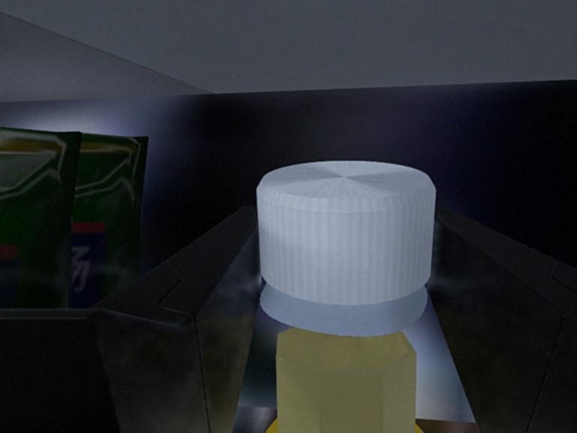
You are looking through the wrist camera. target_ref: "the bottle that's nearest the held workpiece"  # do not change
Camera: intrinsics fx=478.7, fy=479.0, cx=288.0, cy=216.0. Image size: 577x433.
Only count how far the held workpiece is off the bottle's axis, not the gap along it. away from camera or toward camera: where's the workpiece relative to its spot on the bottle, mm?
away from camera, 3.6 mm
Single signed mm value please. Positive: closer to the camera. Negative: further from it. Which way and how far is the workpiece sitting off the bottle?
-3.6
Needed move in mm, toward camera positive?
3.6 mm
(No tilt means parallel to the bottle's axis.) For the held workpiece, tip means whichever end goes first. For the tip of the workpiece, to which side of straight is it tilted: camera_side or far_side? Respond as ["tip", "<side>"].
["tip", "far_side"]
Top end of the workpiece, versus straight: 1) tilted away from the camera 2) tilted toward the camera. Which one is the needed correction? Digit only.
1
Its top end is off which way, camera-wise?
Toward the camera.
